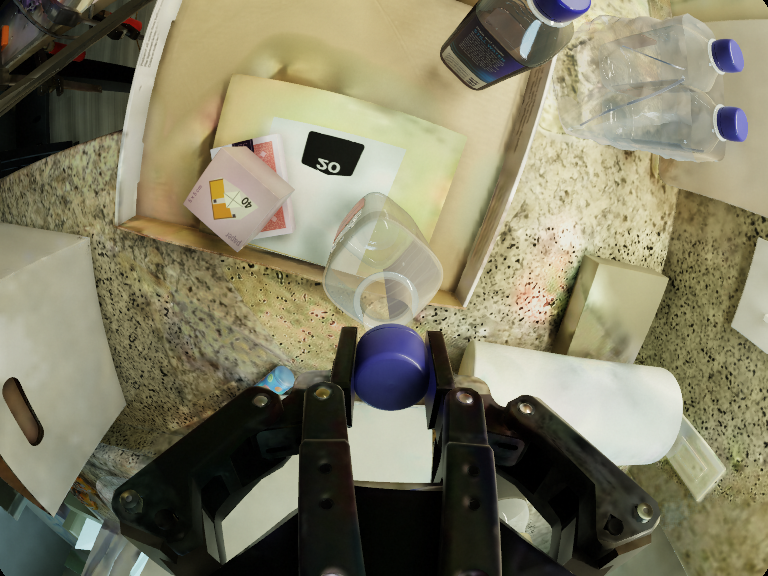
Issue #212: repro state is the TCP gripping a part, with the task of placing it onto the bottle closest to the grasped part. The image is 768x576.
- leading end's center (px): (391, 352)
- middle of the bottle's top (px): (388, 320)
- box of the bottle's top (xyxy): [363, 298, 413, 341]
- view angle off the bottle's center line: 30°
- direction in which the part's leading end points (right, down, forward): [0.01, -0.41, 0.91]
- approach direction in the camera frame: [-0.05, -0.41, 0.91]
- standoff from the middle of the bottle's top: 0.017 m
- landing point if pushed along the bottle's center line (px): (388, 330)
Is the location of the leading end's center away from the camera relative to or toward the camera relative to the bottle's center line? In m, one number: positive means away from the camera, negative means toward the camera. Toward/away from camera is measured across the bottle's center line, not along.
0.005
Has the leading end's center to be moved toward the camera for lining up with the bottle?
yes
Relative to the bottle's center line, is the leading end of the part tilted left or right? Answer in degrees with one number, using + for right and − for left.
4
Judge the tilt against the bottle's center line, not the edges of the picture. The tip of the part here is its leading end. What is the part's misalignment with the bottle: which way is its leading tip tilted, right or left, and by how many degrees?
Right, 4 degrees
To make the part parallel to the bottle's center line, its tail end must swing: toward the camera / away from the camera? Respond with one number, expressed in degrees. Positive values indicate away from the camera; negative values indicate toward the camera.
1
